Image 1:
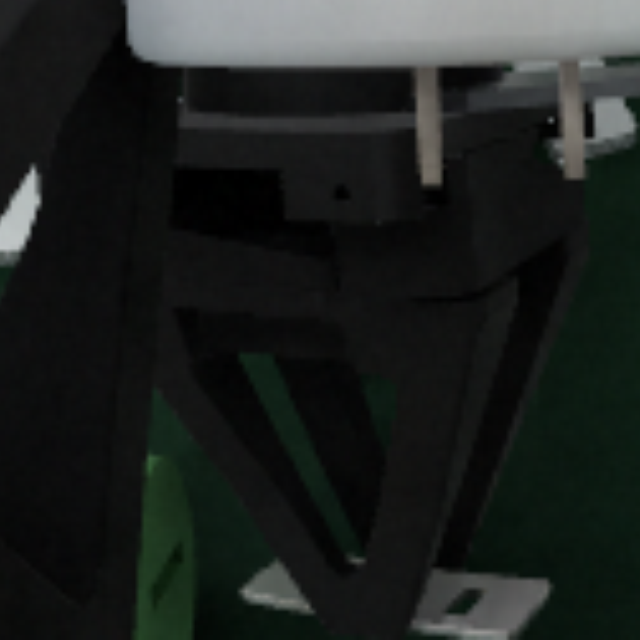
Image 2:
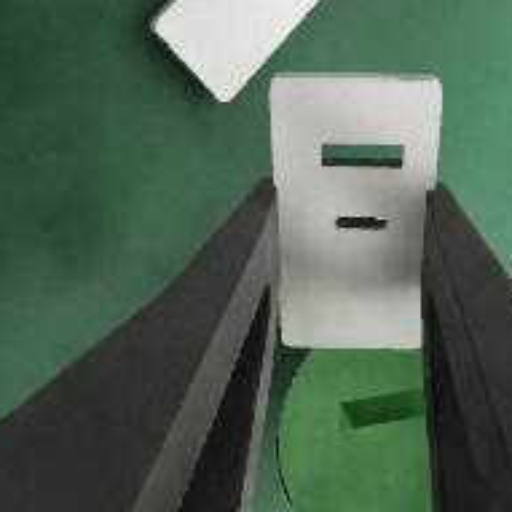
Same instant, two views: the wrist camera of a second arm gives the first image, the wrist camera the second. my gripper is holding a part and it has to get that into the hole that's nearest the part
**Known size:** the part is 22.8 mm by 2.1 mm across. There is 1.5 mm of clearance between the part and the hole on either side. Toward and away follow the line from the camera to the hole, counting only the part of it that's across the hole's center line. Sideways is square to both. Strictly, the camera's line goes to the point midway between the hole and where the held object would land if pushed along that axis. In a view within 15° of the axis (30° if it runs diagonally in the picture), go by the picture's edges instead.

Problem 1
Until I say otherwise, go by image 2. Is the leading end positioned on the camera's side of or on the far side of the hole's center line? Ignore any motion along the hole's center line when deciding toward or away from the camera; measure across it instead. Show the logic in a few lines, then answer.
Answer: Image 2: leading end at (352, 342), hole at (410, 403)
Image 1: leading end at (267, 572), hole at (166, 575)
Let g be the gap along the axis, d the offset away from image 2's camera, and s the offset to the right in image 2
s ≈ -4.1 mm
In image 2 it looks 12.0 mm out along the axis: 0.59 g + 0.81 d + 0.02 s = 12.0
In image 1 it looks 18.4 mm out along the axis: 0.97 g + 0.17 d - 0.15 s = 18.4
Solving: g = 18.0 mm, d = 1.8 mm
Answer: far side

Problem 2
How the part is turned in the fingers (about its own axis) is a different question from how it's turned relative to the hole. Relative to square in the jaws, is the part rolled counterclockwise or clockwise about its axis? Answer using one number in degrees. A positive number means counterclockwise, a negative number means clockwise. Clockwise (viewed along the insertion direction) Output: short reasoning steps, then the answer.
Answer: Across its leading end, its midline runs from (283, 341) to (421, 344)
Square in the fingers, that would run from (283, 340) to (421, 344)
So it's rolled about 1° counterclockwise
Answer: 1

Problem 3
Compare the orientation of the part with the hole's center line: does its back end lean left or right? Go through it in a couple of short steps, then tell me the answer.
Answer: Leading end at (352, 342)
50 mm back along its center line: (356, 82)
If it were straight, that would be at (231, 103)
The difference has a component of 119.6 px right
At about 7.62 px/mm, that's 119.6 / 7.62 = 15.7 mm
Its back end leans asin(15.7 / 50) = 18° that way, so its leading end points left
Answer: right
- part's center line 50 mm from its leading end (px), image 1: (529, 610)
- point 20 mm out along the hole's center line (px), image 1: (275, 581)
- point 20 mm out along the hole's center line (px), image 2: (374, 330)
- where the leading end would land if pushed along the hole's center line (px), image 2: (384, 407)
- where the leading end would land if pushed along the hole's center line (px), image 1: (172, 567)
